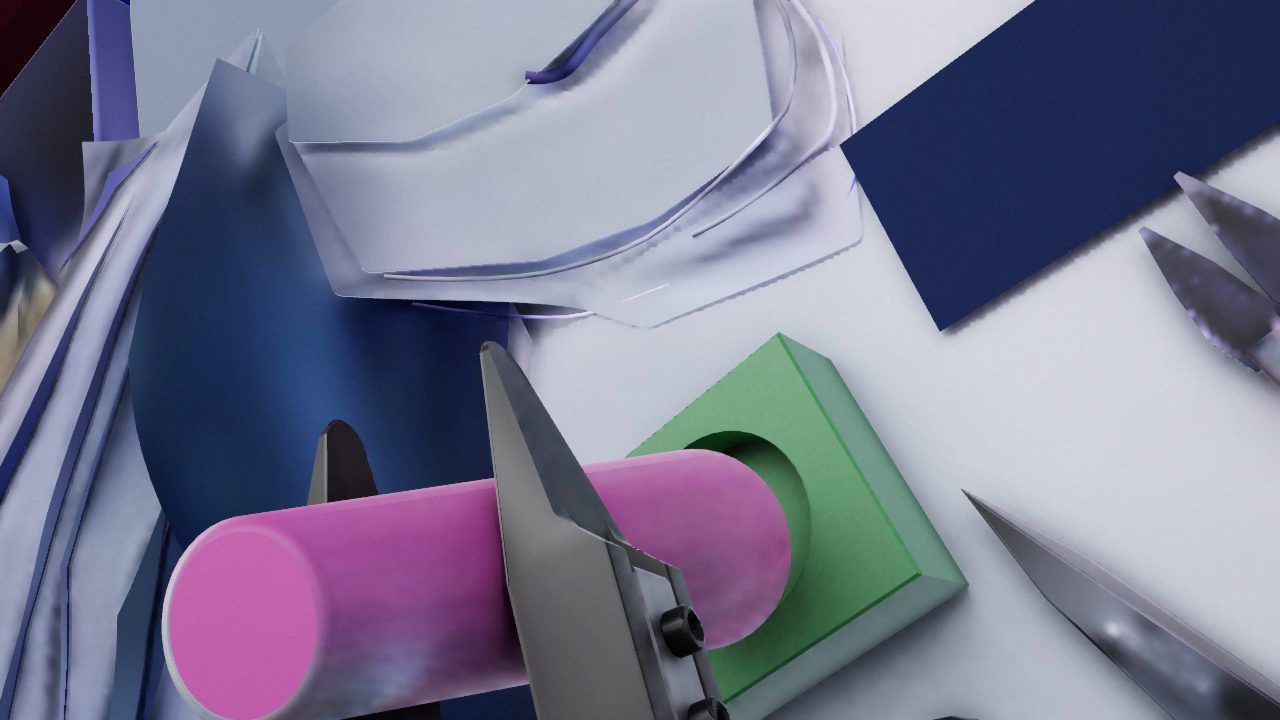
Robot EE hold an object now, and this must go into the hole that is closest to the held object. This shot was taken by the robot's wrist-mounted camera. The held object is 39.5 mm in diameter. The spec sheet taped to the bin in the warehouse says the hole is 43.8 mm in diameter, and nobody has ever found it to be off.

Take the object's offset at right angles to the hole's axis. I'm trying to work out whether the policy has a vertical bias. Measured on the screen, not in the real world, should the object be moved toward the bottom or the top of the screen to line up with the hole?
Top
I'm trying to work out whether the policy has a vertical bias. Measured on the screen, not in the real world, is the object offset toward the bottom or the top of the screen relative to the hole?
Bottom
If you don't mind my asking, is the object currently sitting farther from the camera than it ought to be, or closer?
closer
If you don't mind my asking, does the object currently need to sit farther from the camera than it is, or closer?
farther
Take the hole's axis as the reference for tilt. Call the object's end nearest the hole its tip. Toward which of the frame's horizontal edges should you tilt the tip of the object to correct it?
Toward the bottom edge
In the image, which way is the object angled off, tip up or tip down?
Tip up
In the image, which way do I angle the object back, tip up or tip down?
Tip down
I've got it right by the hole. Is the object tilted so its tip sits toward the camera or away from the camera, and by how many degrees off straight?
Tip away from the camera, 18°
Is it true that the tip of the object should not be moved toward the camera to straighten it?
No
